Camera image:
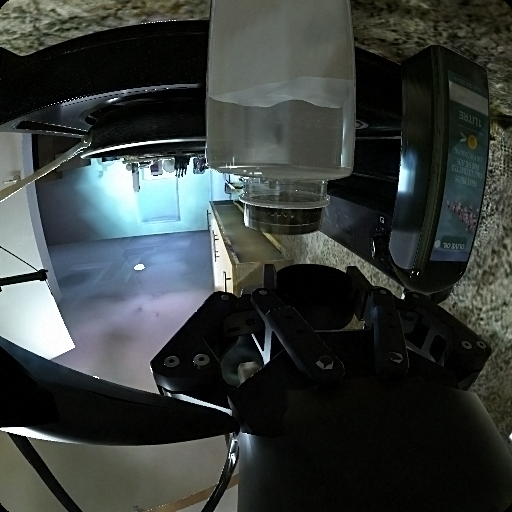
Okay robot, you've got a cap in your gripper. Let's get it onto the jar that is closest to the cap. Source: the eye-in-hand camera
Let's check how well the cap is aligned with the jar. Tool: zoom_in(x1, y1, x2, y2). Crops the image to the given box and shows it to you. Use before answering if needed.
zoom_in(160, 90, 470, 400)
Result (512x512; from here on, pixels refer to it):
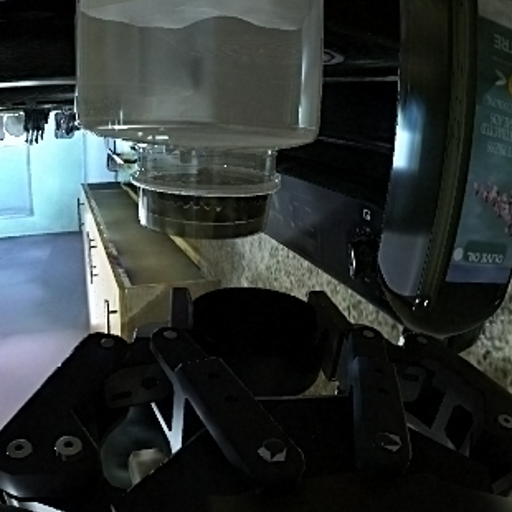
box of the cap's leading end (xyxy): [185, 286, 330, 357]
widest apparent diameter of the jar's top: 128 px
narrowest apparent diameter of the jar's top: 34 px
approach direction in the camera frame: [0.01, -0.92, -0.39]
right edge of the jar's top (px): [267, 225]
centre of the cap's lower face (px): [258, 316]
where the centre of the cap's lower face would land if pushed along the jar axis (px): [268, 237]
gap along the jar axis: 0.031 m

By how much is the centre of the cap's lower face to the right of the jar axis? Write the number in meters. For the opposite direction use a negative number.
0.024

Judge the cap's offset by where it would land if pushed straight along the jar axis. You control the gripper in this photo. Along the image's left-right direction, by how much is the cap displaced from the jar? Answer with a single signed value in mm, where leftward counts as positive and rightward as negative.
-24 mm
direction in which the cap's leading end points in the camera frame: [0.02, -0.92, -0.38]
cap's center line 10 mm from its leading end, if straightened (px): [255, 339]

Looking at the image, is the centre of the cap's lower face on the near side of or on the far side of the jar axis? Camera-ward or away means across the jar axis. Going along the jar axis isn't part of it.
near side
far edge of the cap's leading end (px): [256, 287]
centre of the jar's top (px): [203, 220]

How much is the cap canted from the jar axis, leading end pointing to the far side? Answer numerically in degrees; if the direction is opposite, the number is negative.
1
